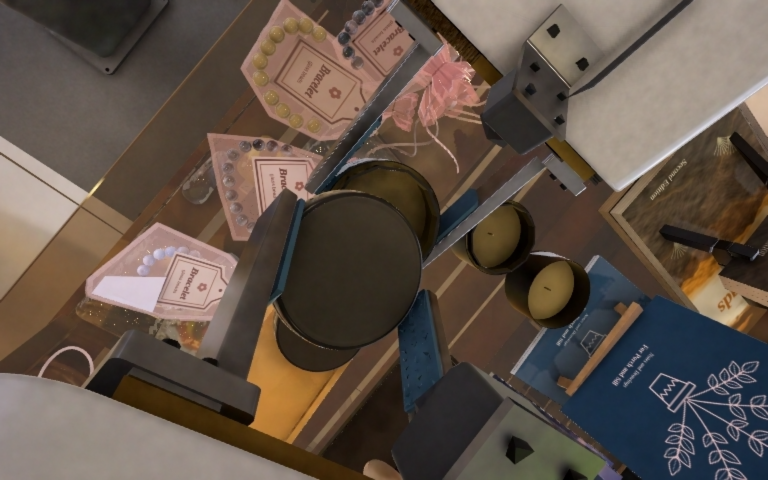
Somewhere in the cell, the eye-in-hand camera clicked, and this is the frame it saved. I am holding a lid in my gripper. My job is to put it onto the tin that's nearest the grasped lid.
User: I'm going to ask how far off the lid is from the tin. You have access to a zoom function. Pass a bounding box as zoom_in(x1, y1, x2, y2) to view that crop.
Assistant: zoom_in(100, 30, 470, 400)
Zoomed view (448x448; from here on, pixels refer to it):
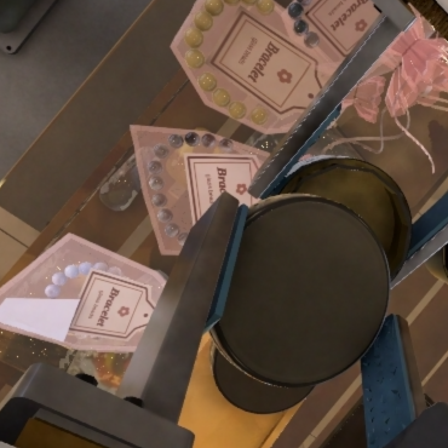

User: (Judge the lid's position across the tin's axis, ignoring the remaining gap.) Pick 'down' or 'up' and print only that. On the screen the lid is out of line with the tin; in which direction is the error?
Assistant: down

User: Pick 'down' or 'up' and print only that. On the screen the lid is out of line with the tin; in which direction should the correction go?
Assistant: up

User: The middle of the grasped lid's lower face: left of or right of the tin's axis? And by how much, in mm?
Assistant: 25.3 mm left

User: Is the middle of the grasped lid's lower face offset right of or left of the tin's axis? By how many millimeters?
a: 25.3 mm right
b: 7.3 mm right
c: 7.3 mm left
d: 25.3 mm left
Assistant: d

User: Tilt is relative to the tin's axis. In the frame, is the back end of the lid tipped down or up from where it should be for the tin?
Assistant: up

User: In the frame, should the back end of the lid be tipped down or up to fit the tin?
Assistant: down

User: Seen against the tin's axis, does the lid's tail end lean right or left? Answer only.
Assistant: Right

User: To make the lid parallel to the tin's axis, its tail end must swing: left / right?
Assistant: Left
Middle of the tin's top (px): (345, 235)
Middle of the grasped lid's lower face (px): (297, 289)
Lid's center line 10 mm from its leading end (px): (308, 293)
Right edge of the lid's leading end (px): (380, 280)
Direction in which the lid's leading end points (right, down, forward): [-0.43, -0.09, 0.90]
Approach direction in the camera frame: [-0.24, -0.20, 0.95]
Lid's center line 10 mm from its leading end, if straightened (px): (302, 296)
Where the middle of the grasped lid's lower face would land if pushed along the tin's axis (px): (285, 269)
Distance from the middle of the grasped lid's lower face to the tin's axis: 28.5 mm
